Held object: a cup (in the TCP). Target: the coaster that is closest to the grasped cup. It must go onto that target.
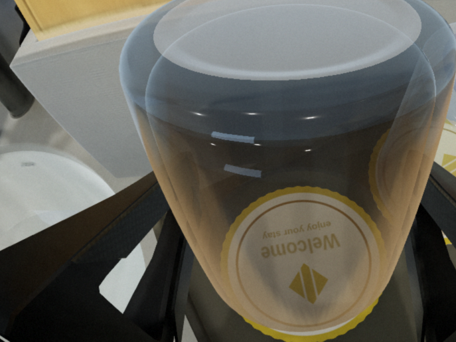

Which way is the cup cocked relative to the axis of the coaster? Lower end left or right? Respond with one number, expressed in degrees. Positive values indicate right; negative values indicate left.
0

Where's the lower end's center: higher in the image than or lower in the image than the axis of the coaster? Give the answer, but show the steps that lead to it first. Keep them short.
Lower end at [299, 238], coaster at [303, 261]
Gap along the axis ≈ 36.5 mm
Pushed straight on, it lands at [302, 255]
Its miss has a component of 6.4 px up in the image
Scale that way ≈ 2.01 px/mm
Offset = 6.4 / 2.01 = 3.2 mm
=> Higher

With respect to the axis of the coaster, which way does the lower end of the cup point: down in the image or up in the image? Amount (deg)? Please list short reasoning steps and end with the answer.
Lower end at [299, 238]
50 mm back along its center line: [293, 141]
If it were straight, that would be at [291, 188]
The difference has a component of 50.3 px up in the image
At about 3.68 px/mm, that's 50.3 / 3.68 = 13.7 mm
Its top leans asin(13.7 / 50) = 16° that way, so its lower end points down in the image
=> Down, 16 degrees
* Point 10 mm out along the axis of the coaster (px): [302, 258]
